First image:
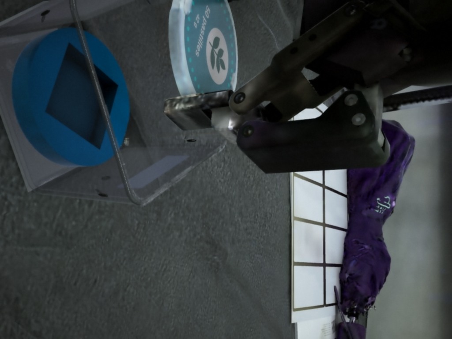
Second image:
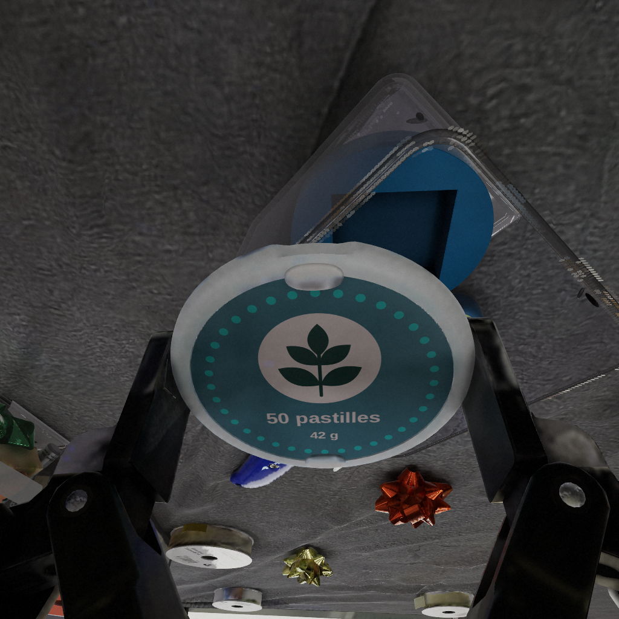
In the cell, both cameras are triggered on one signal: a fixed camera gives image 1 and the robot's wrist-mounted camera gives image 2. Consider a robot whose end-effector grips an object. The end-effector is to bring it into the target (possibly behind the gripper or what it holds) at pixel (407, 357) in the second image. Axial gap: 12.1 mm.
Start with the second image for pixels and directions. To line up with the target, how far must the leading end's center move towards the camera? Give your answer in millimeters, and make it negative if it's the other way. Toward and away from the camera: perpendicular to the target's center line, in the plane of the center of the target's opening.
-12

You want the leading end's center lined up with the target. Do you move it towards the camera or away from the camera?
Away

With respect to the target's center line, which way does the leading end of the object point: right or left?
Left

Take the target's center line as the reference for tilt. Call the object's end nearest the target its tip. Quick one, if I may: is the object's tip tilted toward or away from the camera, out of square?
Away

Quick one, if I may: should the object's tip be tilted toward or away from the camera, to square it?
Toward

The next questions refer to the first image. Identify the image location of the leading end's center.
(203, 48)

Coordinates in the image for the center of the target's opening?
(164, 80)

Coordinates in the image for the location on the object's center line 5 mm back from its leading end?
(212, 47)

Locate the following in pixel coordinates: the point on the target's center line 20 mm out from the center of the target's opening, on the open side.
(197, 74)

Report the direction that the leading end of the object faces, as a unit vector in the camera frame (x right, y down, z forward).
[-0.92, 0.00, 0.38]

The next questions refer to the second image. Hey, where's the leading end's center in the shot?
(320, 370)

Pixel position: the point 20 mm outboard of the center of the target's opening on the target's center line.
(417, 416)

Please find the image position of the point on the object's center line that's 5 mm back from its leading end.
(320, 384)

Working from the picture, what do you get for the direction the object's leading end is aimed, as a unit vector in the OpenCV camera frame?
[0.03, -0.60, 0.80]

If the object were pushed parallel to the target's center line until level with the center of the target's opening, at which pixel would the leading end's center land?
(321, 336)

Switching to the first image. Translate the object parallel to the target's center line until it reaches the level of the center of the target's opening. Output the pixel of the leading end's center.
(184, 52)

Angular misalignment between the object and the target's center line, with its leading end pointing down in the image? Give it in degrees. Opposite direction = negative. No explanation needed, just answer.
-6
